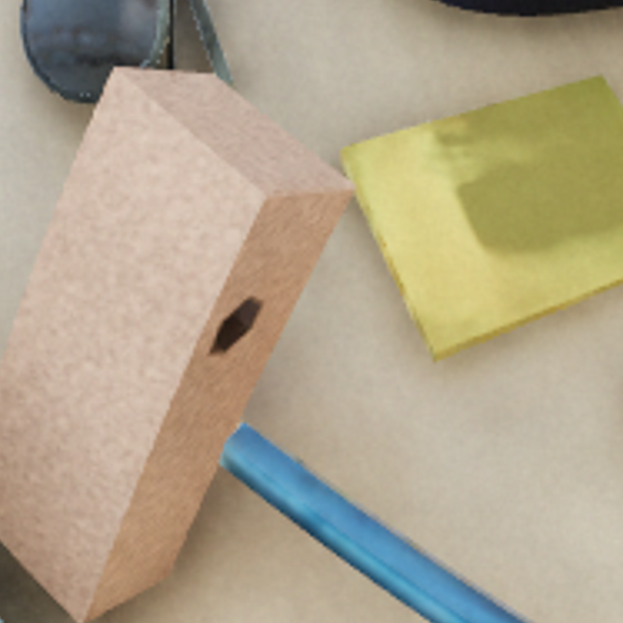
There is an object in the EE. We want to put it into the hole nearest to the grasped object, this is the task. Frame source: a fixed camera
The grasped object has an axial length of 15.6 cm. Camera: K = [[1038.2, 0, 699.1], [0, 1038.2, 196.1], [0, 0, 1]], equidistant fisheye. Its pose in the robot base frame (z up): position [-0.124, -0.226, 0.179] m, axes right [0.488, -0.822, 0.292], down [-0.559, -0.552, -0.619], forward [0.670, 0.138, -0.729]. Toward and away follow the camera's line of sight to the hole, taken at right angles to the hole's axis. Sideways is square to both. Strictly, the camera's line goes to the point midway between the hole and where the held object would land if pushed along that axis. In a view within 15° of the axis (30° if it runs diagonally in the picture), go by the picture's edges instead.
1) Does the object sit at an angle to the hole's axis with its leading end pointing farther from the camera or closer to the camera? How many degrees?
Farther, 5°

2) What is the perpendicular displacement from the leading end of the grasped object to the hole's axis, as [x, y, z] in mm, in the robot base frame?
[10.4, 0.0, 7.5]

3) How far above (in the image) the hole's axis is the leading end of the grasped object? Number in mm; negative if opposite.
-12.2

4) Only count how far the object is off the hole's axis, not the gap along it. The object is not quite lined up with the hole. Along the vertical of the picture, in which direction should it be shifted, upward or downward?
Upward

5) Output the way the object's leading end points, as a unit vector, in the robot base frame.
[-0.02, 1.00, -0.09]

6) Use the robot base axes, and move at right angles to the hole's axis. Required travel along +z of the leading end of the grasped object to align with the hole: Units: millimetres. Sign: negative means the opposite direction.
7.5

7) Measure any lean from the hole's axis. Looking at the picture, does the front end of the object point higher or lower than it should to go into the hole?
lower

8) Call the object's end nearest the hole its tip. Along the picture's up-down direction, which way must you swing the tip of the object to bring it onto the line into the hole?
Upward

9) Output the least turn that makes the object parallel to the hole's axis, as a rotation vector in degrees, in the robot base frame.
[5, 0, -1]
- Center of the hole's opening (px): (236, 325)
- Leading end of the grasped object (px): (235, 441)
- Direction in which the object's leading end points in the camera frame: [-0.86, -0.48, 0.19]

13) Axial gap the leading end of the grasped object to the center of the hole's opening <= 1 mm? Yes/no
No
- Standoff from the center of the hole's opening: 9.1 mm
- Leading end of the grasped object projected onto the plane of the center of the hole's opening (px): (189, 399)
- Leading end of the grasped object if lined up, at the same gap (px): (283, 365)
